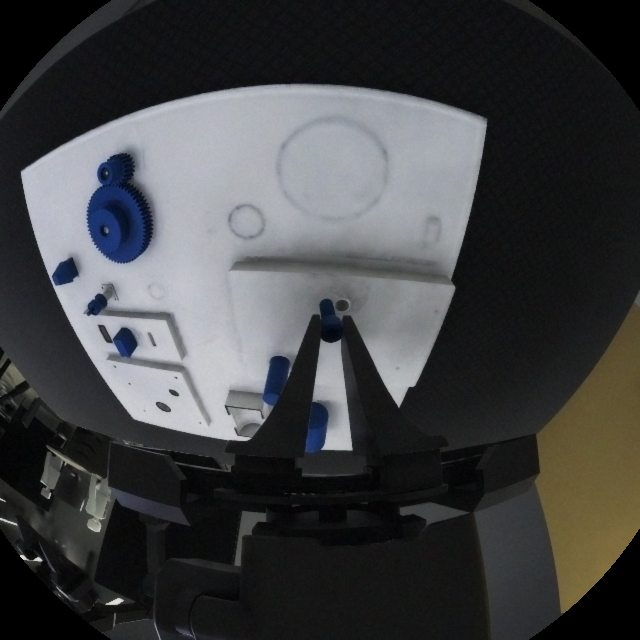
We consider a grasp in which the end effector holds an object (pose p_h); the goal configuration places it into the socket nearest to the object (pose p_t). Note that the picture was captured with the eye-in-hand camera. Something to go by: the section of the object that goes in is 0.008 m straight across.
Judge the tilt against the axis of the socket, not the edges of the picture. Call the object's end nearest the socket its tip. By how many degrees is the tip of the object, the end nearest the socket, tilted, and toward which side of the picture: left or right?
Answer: 7° to the left

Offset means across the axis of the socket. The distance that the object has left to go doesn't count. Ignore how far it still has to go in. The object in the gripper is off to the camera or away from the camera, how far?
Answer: To the camera, 10 mm.

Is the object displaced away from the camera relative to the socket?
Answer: No

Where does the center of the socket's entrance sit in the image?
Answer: (342, 305)

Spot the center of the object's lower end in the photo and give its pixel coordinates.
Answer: (326, 304)

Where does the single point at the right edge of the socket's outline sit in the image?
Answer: (348, 305)

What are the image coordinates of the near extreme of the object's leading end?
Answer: (325, 298)

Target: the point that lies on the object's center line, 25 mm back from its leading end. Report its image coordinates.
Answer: (331, 330)

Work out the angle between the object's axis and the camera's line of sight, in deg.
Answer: 33°

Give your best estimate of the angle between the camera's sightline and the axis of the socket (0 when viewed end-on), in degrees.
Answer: 35°

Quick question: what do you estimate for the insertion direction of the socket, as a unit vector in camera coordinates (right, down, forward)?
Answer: [0.03, -0.61, 0.79]

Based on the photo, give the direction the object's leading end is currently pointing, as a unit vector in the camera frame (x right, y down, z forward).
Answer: [-0.09, -0.59, 0.80]

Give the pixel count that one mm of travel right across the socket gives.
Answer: 1.5

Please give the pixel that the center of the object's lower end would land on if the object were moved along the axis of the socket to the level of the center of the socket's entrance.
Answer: (326, 292)

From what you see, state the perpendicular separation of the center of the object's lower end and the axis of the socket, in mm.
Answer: 14 mm
